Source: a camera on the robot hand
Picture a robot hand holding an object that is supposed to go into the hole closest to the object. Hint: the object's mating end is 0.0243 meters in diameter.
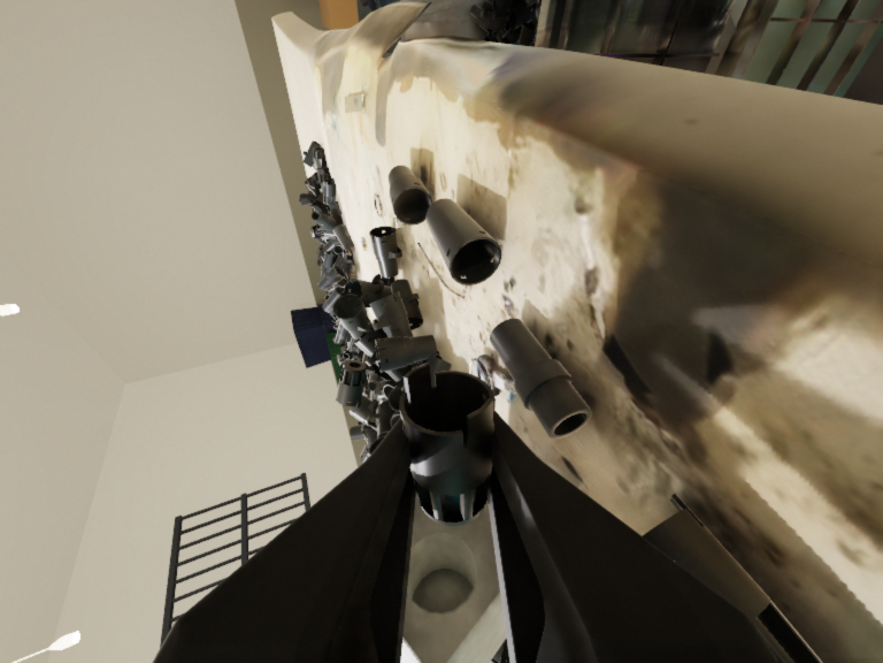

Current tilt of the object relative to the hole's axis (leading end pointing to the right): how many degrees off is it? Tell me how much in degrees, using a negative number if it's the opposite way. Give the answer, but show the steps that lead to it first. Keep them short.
Leading end at (453, 493)
30 mm back along its center line: (448, 423)
If it were straight, that would be at (448, 423)
The difference has a component of 0.5 px to the right
At about 3.72 px/mm, that's 0.5 / 3.72 = 0.1 mm
Its rear end leans asin(0.1 / 30) = 0° that way
So: 0
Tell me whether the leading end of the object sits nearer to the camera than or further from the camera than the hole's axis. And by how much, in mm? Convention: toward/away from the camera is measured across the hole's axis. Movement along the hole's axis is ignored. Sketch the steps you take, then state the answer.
Leading end at (453, 493), hole at (440, 569)
Gap along the axis ≈ 32.9 mm
Pushed straight in, it lands at (457, 551)
Its miss has a component of 16.0 px further from the camera
Scale that way ≈ 3.01 px/mm
Offset = 16.0 / 3.01 = 5.3 mm
So: 5.3 mm further
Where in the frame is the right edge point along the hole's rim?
(476, 565)
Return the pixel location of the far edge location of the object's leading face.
(449, 464)
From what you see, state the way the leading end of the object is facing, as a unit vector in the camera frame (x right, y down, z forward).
[0.06, 0.86, 0.51]
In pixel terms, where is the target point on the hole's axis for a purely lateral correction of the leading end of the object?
(433, 511)
